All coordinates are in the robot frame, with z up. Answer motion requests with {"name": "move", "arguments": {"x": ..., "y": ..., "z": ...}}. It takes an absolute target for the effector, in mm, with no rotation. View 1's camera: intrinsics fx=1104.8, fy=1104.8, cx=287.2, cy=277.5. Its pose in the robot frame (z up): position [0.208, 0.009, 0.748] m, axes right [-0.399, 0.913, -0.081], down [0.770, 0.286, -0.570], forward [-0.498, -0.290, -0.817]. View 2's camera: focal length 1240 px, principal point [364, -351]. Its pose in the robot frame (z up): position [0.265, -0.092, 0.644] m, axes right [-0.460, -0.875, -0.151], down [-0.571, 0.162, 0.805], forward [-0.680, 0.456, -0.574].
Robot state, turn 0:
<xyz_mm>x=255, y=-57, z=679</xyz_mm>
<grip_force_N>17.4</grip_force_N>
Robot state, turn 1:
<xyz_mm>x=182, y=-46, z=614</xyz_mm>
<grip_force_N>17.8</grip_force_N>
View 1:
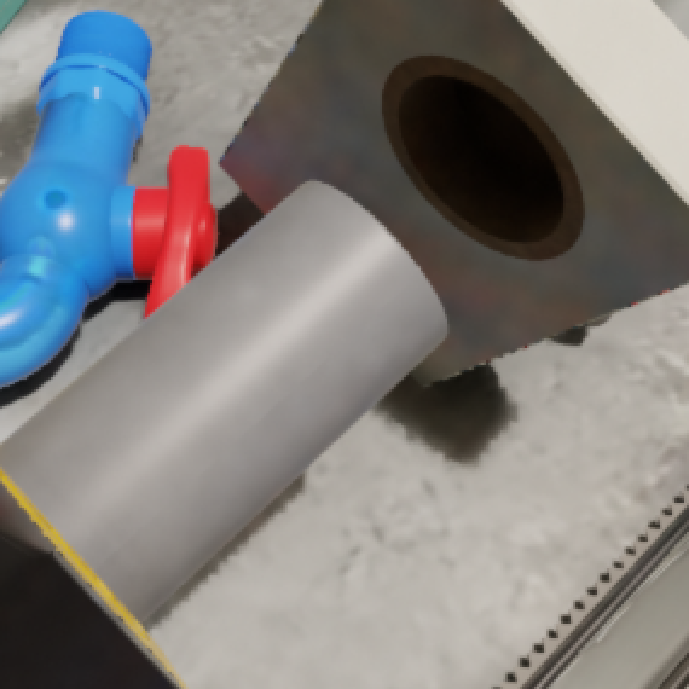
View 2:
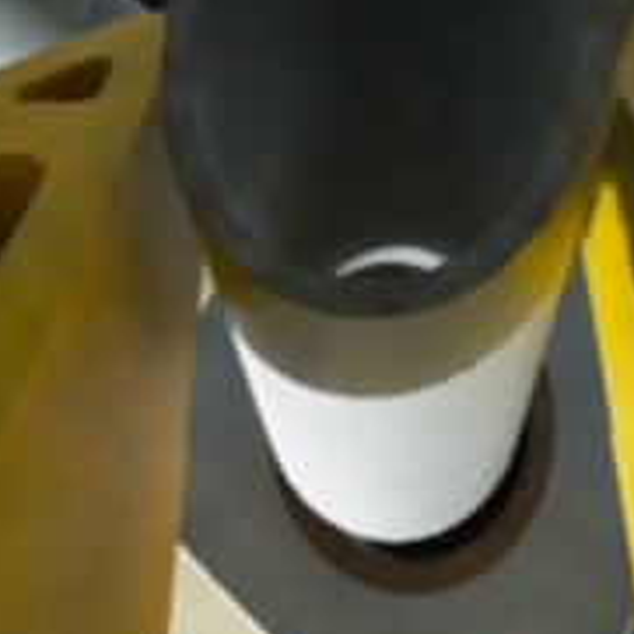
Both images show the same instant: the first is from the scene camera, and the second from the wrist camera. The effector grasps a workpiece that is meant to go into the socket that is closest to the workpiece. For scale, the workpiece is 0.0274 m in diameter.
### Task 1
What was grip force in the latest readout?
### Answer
17.8 N

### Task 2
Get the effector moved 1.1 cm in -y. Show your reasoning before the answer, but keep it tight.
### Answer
Now at x=182, y=-46, z=614
Move by x=0, y=-11, z=0
x: 182 + 0 = 182
y: -46 - 11 = -57
z: 614 + 0 = 614
Final answer: {"name": "move", "arguments": {"x": 182, "y": -57, "z": 614}}

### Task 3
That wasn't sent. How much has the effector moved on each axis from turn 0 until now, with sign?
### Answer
x=-73, y=11, z=-65

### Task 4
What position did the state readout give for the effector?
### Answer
x=182, y=-46, z=614
